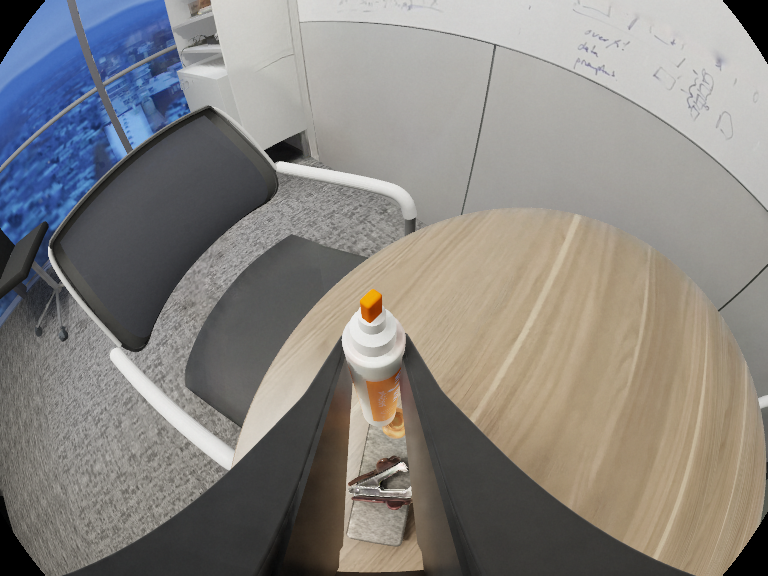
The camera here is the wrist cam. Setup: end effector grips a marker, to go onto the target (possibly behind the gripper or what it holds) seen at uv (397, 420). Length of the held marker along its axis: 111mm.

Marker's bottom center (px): (379, 411)
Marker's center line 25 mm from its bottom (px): (378, 400)
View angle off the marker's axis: 13°
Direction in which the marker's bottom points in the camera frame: [0.00, 0.58, 0.81]
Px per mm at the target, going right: 1.8

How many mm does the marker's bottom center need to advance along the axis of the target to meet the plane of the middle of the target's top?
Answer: Can't tell exactly from nearly end-on: roughly 6 to 25 mm. A look from the side would settle it.
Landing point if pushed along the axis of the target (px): (379, 414)

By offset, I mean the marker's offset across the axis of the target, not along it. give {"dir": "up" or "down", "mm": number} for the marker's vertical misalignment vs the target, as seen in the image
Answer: {"dir": "up", "mm": 4}

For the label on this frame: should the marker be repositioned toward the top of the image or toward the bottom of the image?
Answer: Bottom

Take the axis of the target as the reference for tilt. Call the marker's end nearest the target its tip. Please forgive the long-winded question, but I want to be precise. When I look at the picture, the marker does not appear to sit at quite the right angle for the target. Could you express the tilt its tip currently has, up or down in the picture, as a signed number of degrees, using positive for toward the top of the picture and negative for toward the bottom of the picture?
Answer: -2°

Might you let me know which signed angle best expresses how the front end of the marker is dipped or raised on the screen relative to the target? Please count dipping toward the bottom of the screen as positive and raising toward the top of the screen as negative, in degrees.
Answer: +2°

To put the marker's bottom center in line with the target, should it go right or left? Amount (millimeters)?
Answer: 10 mm right
